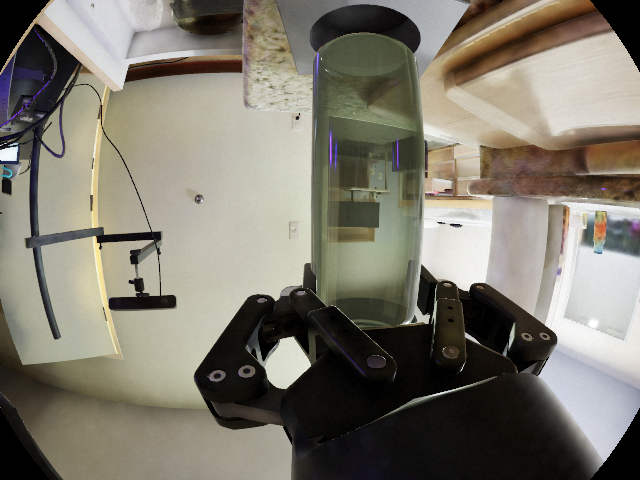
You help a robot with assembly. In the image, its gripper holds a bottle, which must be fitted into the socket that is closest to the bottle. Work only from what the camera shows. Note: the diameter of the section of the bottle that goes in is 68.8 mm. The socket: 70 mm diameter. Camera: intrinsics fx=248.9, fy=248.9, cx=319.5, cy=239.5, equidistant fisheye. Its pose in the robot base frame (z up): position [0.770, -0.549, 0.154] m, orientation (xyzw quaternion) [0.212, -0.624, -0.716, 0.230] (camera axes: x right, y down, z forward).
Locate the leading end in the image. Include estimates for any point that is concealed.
(364, 57)
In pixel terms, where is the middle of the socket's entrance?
(365, 40)
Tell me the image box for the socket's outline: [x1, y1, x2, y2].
[309, 4, 420, 67]
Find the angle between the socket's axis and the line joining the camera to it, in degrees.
52 deg
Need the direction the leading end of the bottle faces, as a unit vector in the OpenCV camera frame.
[0.01, -0.99, -0.15]
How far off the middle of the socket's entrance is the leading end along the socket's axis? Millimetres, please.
5 mm
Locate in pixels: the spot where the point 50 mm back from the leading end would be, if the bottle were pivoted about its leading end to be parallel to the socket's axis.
(367, 123)
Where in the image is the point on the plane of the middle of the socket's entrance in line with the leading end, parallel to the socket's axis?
(364, 52)
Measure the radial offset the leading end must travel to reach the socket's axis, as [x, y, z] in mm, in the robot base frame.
[9.4, -10.0, 0.0]
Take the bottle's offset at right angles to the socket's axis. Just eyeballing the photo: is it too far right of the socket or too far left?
It's too far left.
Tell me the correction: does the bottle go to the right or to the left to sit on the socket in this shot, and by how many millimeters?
To the right, 1 millimeter
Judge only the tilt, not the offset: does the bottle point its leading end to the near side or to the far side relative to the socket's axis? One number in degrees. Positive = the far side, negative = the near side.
-1
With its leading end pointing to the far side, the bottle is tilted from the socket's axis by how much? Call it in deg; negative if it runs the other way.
-1
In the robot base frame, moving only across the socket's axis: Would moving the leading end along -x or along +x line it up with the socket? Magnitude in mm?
+x, 9 mm
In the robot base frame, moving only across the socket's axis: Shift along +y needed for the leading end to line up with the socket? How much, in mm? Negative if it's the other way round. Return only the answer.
-10
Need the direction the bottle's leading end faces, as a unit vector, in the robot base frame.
[0.01, -0.01, -1.00]
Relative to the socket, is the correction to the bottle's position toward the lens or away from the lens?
Toward the lens
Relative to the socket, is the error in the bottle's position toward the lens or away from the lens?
Away from the lens
